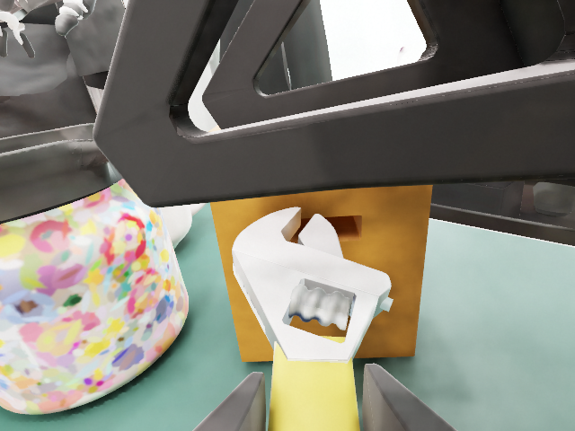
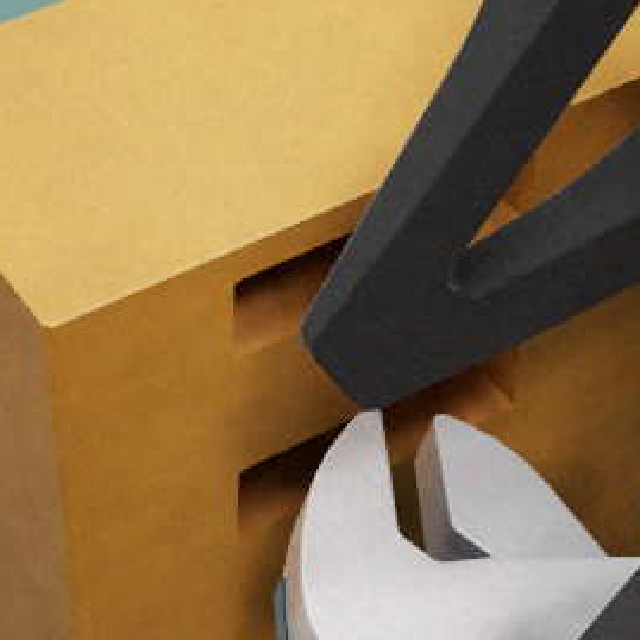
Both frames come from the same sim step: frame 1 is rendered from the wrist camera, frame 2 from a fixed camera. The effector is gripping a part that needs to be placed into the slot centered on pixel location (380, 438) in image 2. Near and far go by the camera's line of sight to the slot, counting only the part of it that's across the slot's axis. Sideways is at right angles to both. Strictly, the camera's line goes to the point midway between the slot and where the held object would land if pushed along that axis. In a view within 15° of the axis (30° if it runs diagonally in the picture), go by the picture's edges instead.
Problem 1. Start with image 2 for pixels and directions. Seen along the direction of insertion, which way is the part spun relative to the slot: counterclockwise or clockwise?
It's spun clockwise.
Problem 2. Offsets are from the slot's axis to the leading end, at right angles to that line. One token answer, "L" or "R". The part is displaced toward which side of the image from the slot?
L
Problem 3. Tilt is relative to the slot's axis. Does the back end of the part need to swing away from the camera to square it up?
No
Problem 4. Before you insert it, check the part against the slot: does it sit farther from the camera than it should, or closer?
Closer
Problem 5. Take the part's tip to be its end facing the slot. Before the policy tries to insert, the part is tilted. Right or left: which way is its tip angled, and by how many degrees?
Right, 7 degrees
